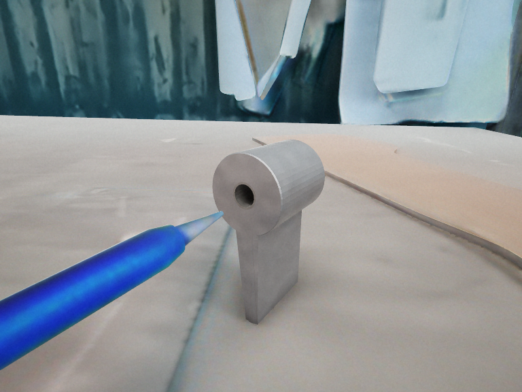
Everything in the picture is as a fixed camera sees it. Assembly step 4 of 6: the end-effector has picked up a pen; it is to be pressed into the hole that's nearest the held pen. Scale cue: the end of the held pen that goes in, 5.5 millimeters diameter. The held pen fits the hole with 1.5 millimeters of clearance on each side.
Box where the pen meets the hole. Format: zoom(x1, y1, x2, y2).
zoom(140, 150, 270, 280)
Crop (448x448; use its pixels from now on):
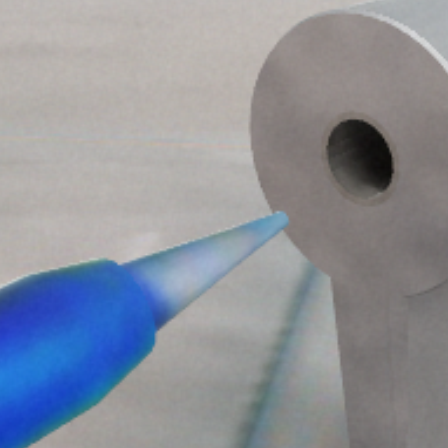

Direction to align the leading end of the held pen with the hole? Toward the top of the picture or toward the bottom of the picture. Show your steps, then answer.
Leading end at (282, 218), hole at (359, 159)
Gap along the axis ≈ 12.3 mm
Pushed straight in, it lands at (362, 180)
Its miss has a component of 20.6 px toward the bottom of the picture
Scale that way ≈ 9.8 px/mm
Offset = 20.6 / 9.8 = 2.1 mm
Answer: up

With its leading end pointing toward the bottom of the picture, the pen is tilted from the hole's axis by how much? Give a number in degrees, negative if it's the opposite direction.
-3

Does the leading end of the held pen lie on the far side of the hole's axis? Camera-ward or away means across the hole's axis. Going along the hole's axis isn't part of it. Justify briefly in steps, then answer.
Leading end at (282, 218), hole at (359, 159)
Gap along the axis ≈ 12.3 mm
Pushed straight in, it lands at (362, 180)
Its miss has a component of 6.6 px to the far side
Scale that way ≈ 7.35 px/mm
Offset = 6.6 / 7.35 = 0.9 mm
Answer: yes

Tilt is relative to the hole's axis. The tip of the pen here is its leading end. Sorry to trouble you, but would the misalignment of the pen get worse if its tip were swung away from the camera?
No

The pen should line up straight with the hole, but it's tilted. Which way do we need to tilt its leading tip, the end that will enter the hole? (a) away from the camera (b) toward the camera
a

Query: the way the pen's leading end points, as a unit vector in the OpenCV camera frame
[0.62, -0.35, 0.71]
